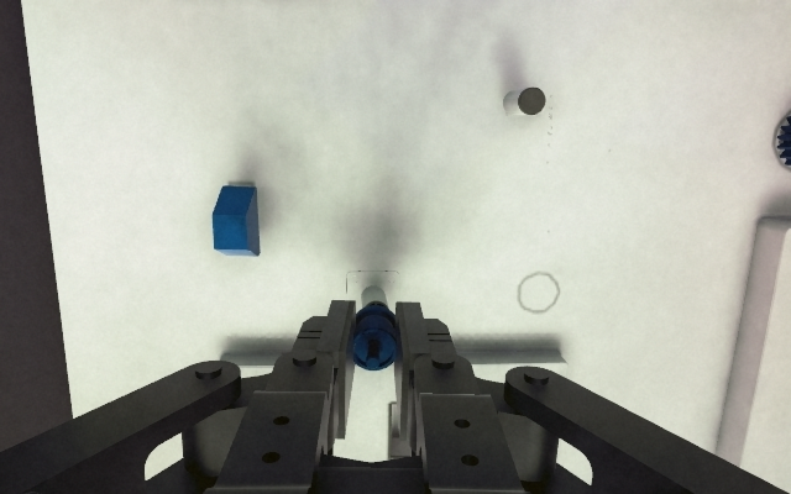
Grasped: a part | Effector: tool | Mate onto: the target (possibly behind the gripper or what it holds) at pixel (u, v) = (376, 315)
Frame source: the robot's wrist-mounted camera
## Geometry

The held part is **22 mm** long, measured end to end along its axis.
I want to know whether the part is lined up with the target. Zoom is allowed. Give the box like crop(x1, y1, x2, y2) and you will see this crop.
crop(310, 260, 440, 390)
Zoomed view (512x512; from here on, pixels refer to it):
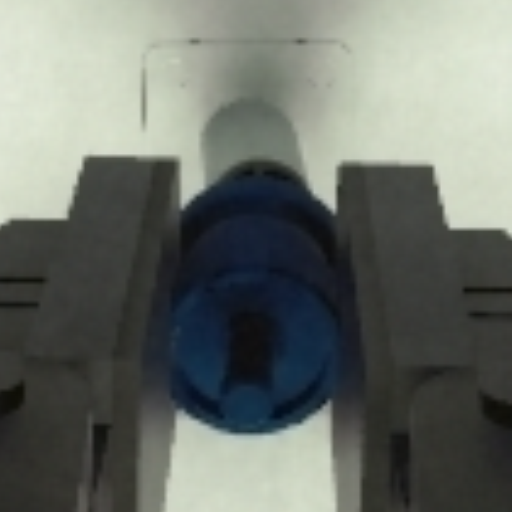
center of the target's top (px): (260,216)
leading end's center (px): (257,256)
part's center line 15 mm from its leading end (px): (253,350)
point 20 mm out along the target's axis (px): (273,321)
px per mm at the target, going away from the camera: 12.3
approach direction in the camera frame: [-0.07, -0.23, 0.97]
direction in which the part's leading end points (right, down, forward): [-0.02, -0.30, 0.95]
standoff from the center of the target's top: 1.5 mm
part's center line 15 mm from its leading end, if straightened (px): (266,336)
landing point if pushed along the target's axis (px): (256,249)

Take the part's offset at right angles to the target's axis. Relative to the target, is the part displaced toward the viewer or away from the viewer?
Away from the viewer

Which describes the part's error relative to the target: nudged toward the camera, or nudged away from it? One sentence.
It's nudged away from the camera.

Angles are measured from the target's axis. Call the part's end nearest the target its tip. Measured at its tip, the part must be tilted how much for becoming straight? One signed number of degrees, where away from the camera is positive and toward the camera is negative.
+4°

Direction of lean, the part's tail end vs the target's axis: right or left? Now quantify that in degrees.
4° left

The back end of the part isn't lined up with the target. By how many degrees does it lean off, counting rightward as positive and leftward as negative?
-4°
